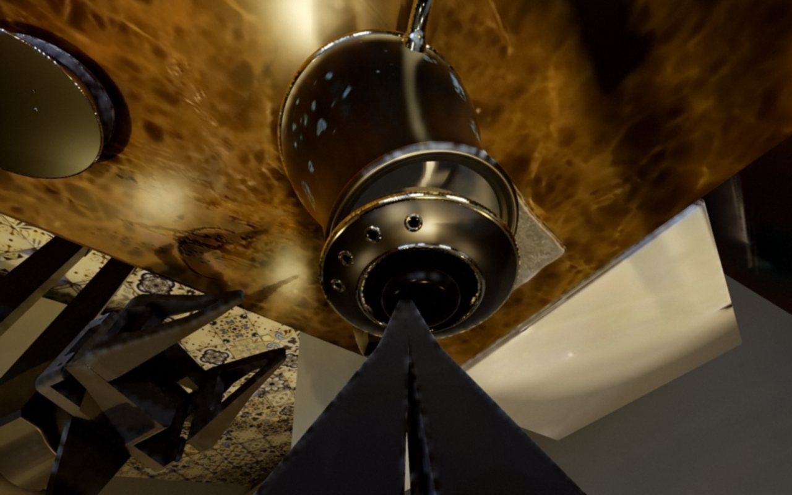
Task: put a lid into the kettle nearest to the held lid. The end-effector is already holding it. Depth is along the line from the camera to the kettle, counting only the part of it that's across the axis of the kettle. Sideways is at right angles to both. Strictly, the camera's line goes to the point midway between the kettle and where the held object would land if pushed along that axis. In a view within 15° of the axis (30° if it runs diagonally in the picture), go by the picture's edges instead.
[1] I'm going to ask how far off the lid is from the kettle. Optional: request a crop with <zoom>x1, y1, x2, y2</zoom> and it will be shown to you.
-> <zoom>290, 0, 670, 380</zoom>
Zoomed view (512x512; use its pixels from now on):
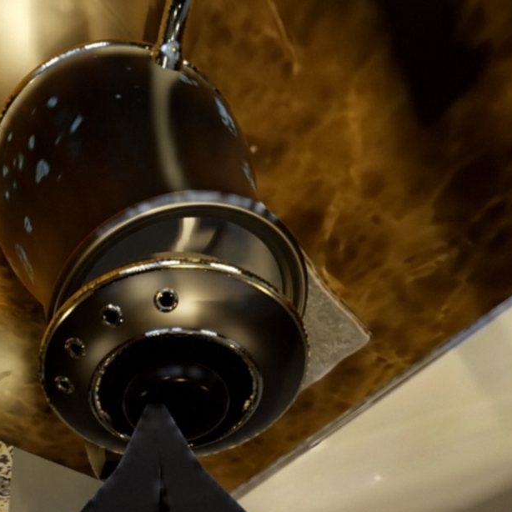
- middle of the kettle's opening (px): [184, 329]
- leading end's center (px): [170, 348]
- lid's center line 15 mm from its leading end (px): [173, 380]
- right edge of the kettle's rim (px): [300, 279]
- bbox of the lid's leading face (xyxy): [61, 250, 279, 418]
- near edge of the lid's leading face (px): [129, 257]
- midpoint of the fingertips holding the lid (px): [155, 420]
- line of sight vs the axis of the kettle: 39°
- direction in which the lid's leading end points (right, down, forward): [-0.01, -0.62, 0.79]
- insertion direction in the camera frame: [-0.19, -0.58, 0.79]
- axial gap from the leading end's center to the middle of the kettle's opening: 8 mm
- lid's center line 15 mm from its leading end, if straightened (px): [182, 378]
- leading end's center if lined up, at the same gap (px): [190, 343]
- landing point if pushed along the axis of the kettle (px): [164, 334]

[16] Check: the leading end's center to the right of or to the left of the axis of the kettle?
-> left

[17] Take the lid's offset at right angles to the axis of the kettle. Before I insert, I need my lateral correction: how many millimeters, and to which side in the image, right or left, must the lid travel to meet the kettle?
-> 7 mm, right

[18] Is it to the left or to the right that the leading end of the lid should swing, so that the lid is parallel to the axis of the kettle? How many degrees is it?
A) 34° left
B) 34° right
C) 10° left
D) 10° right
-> C

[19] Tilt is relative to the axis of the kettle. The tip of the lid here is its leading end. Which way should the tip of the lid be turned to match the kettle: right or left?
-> Left
